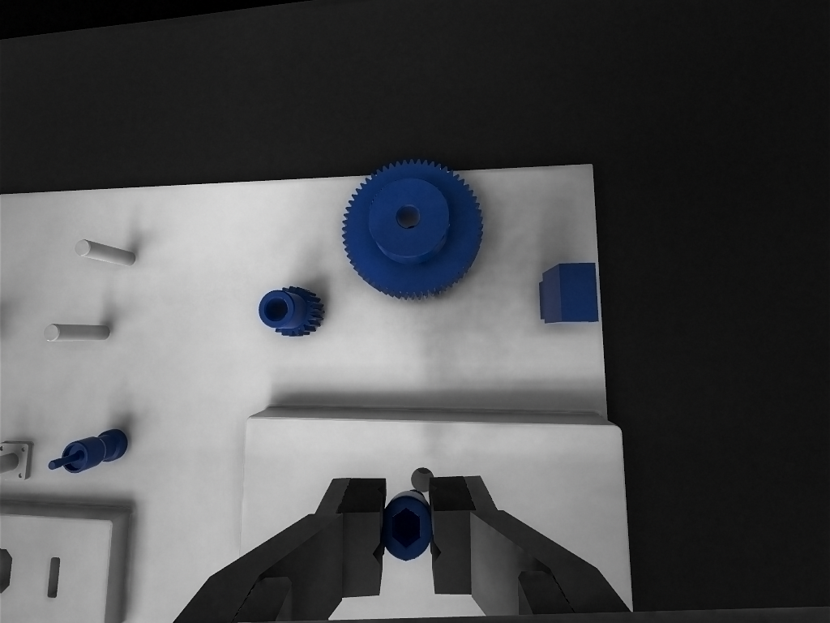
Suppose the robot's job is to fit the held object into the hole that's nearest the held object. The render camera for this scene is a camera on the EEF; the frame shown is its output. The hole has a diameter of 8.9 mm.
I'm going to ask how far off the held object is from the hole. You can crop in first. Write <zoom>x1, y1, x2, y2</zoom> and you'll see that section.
<zoom>280, 403, 500, 623</zoom>
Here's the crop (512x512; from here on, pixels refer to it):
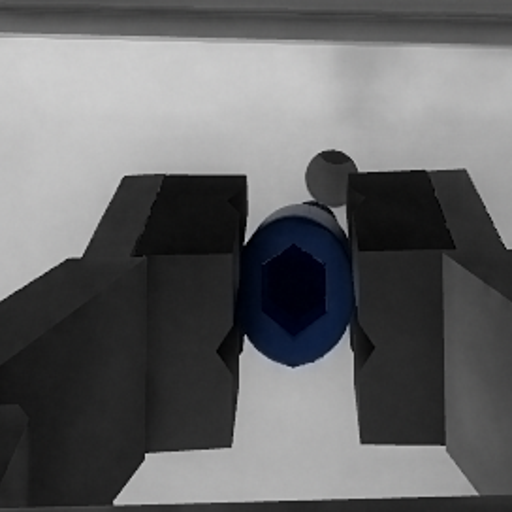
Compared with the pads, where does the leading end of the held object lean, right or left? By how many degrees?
Right, 5 degrees
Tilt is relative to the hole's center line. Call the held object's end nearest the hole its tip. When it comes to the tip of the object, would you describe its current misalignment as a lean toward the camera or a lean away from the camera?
Away
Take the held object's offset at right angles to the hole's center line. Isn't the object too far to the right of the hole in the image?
No
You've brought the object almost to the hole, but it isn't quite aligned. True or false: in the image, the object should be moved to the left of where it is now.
False
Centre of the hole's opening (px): (332, 178)
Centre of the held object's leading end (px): (312, 234)
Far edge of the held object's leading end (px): (307, 269)
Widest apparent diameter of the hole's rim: 57 px
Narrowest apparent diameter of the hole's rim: 52 px
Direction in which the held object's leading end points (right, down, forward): [0.07, 0.43, 0.90]
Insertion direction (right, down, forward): [0.08, 0.08, 0.99]
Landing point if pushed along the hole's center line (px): (320, 175)
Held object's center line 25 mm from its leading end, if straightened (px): (291, 381)
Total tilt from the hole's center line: 21 degrees
